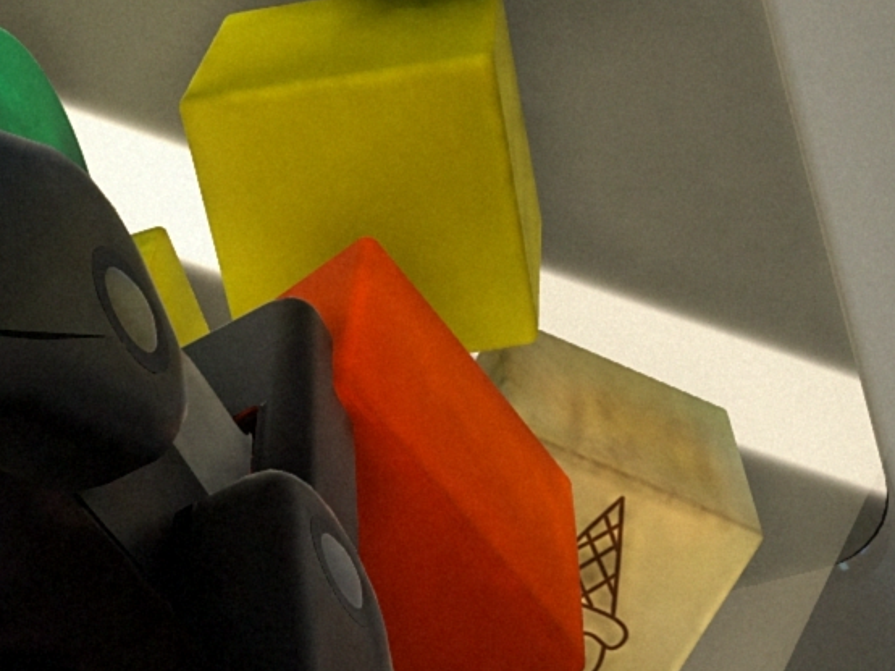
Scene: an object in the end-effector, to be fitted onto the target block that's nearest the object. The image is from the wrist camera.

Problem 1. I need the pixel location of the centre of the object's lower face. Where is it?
(334, 454)

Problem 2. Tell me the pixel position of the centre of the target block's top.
(364, 229)

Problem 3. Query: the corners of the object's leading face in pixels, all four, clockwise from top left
(86, 428), (369, 226), (580, 479), (302, 657)

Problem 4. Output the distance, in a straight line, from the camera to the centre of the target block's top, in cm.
17.8 cm

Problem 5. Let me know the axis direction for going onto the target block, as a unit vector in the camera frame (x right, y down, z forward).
[0.02, -0.42, 0.91]

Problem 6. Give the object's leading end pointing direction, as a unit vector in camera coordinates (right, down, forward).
[0.03, -0.41, 0.91]

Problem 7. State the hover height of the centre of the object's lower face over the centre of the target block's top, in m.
0.028 m

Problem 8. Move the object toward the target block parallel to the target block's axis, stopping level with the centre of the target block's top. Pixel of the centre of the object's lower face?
(350, 315)

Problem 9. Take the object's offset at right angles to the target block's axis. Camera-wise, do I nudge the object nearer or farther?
nearer

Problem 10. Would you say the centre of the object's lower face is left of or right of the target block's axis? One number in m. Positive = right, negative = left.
0.000

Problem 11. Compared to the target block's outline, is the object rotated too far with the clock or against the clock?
against

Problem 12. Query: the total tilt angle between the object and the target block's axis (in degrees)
0°
